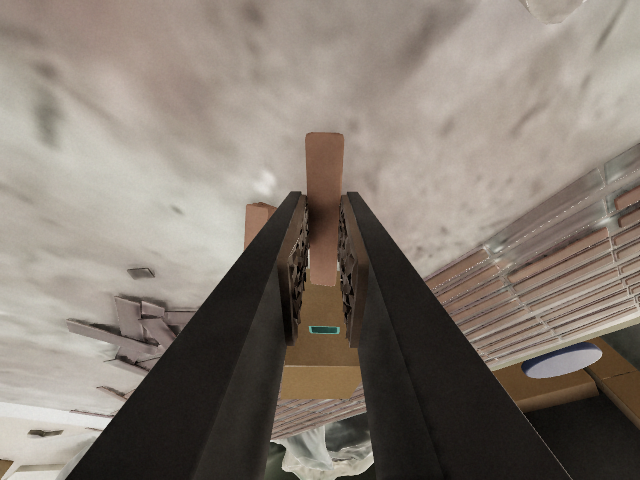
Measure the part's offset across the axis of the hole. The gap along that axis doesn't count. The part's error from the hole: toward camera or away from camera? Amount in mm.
Away from camera, 2 mm.
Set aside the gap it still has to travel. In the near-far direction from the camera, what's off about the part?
It's too far from the camera.
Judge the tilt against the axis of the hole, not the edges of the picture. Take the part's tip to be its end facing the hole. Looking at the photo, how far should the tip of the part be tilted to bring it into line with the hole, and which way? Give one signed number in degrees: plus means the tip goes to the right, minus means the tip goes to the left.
-9°
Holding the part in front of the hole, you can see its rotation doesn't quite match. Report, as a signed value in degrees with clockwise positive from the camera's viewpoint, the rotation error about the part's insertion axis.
+13 degrees
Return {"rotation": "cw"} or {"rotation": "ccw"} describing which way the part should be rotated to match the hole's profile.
{"rotation": "ccw"}
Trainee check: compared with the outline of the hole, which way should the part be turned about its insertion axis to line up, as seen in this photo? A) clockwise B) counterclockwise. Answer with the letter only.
B
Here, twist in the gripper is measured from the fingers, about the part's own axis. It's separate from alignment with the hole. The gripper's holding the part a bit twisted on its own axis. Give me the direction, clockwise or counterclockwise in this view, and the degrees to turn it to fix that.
Counterclockwise, 8°
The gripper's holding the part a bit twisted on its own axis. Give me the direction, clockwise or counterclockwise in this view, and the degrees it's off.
Clockwise, 8°
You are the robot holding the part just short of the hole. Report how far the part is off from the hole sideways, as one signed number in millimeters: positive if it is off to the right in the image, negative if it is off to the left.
-7 mm
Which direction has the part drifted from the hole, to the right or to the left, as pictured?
It has drifted to the left.
